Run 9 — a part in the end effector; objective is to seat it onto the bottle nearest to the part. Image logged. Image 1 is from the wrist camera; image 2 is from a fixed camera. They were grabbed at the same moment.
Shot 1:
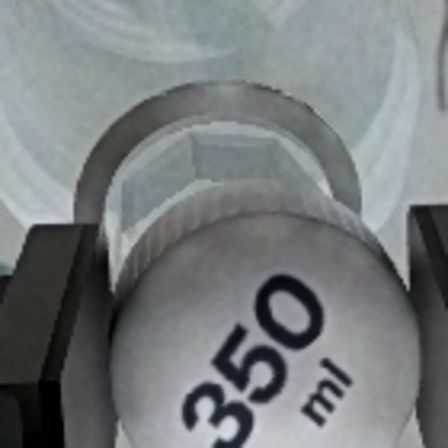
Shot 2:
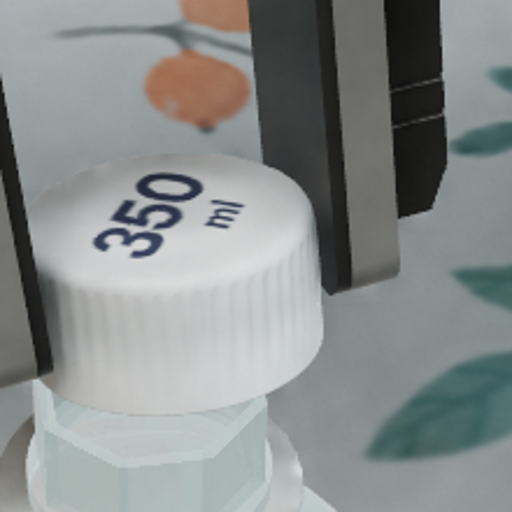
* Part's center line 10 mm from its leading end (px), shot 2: (167, 254)
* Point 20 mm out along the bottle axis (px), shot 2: (147, 236)

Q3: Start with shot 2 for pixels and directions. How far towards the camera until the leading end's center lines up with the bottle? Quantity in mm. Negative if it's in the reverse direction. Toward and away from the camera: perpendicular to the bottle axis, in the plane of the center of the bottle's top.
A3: -0.5

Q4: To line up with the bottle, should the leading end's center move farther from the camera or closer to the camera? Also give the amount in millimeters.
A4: Farther, 0.5 mm
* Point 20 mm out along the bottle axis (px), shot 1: (242, 391)
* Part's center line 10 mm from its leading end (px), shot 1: (264, 353)

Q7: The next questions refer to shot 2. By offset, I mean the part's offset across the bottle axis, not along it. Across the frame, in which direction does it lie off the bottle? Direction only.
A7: right

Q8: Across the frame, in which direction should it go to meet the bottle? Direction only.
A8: left
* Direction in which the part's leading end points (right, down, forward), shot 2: [0.07, 0.85, 0.52]
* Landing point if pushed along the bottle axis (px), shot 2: (175, 387)

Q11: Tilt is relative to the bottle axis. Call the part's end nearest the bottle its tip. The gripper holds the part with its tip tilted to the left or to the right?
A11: The tip is tilted to the right.

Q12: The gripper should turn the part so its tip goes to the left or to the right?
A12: So the tip goes to the left.

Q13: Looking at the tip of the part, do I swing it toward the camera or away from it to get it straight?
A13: Away

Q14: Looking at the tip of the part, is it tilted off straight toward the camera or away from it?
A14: Toward
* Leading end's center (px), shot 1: (256, 321)
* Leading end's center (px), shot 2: (175, 342)
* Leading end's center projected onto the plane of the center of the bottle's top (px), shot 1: (251, 289)
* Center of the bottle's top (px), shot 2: (148, 384)
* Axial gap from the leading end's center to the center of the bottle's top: 6.3 mm
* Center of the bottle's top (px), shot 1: (227, 280)

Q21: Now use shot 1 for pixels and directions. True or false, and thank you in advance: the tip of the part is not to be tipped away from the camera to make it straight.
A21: True
